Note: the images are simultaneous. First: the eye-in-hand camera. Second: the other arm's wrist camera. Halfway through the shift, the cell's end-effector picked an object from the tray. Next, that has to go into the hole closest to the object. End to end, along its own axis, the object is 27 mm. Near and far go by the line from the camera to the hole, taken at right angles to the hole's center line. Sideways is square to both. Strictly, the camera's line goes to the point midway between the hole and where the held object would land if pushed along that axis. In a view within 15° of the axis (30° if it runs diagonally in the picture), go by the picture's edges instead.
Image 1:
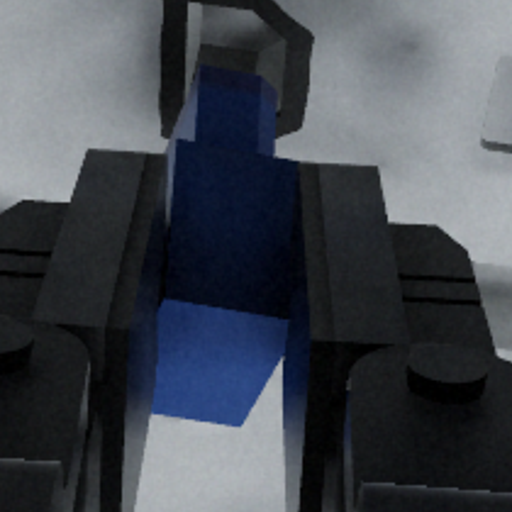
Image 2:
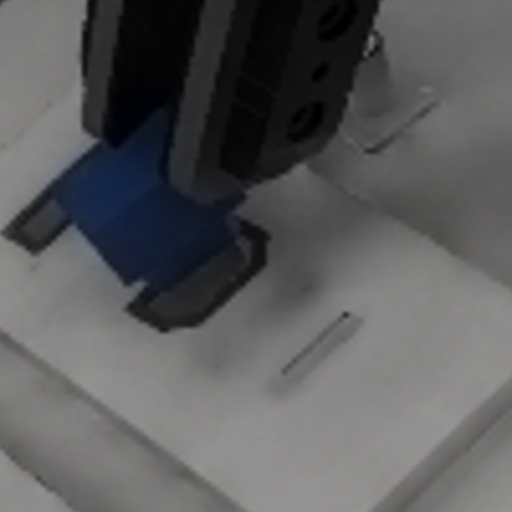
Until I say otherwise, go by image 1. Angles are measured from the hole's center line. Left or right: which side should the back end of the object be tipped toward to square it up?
Left
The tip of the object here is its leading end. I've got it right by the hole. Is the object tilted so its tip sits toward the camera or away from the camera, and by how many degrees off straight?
Tip toward the camera, 5°
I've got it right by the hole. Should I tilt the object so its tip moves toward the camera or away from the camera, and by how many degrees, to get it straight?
Tip away from the camera, 5°
